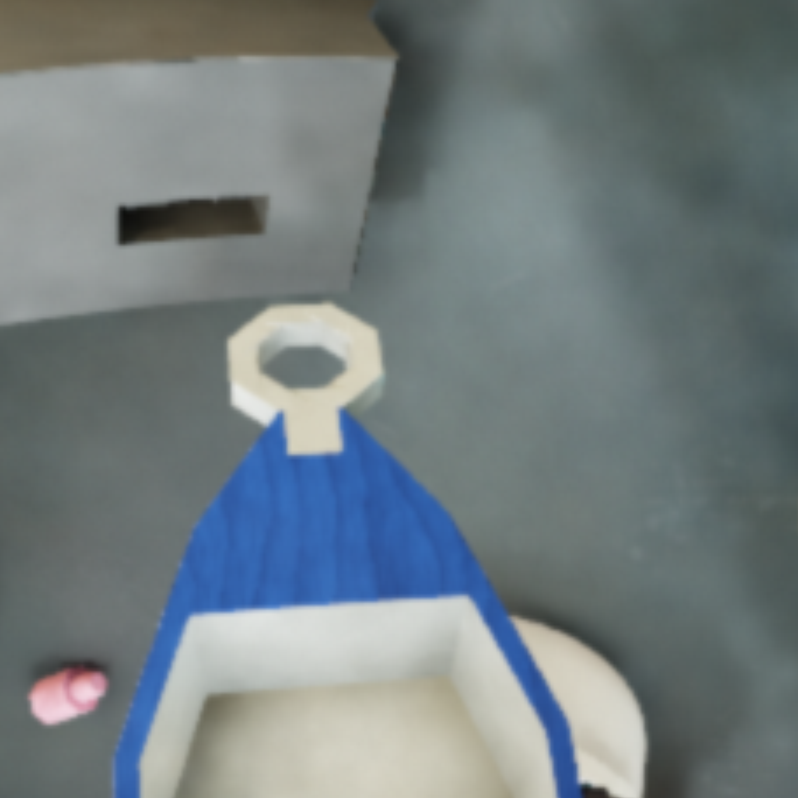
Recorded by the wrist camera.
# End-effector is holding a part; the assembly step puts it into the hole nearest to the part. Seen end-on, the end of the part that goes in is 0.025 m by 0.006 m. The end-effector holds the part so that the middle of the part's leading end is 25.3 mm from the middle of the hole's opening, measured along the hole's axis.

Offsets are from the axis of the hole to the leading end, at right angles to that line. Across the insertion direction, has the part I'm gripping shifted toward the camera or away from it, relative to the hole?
It has shifted away from the camera.

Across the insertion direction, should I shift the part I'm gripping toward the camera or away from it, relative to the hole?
I should shift it toward the camera.

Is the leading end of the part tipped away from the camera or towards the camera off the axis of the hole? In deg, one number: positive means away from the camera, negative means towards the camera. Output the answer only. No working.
-1.6

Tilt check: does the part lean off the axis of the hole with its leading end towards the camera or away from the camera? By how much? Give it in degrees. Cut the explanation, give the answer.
Towards, 1.6 degrees

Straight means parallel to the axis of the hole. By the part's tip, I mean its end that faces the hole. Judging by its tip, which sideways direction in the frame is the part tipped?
Right

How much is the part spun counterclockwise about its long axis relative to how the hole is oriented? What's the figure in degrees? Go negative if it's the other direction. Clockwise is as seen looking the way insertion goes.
8.0

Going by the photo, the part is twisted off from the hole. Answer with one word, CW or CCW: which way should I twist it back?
CW
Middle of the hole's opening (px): [193, 219]
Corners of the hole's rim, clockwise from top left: [117, 205], [269, 195], [265, 233], [117, 245]
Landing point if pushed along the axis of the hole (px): [268, 237]
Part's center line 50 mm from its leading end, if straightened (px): [382, 526]
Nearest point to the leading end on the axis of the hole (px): [219, 298]
